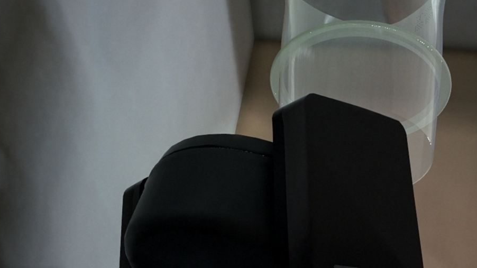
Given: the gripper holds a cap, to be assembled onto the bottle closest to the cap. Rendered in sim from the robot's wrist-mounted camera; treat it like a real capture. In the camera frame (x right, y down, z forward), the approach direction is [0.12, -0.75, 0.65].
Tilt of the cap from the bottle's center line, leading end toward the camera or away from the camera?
Away
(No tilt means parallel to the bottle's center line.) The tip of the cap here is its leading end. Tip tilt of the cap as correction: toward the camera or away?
As correction, the tip should be tilted 2° toward the camera.
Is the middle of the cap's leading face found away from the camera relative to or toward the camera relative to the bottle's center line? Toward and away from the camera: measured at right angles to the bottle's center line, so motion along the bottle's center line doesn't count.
Toward
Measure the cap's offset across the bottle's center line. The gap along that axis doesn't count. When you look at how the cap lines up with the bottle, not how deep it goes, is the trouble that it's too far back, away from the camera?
No
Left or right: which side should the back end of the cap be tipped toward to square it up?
Right
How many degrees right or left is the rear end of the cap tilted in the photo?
11° left.
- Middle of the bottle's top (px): [354, 157]
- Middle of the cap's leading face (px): [265, 208]
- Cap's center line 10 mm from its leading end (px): [245, 259]
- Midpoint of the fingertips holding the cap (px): [248, 150]
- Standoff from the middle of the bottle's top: 18.8 mm
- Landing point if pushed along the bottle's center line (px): [278, 121]
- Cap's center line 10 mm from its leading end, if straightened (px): [257, 262]
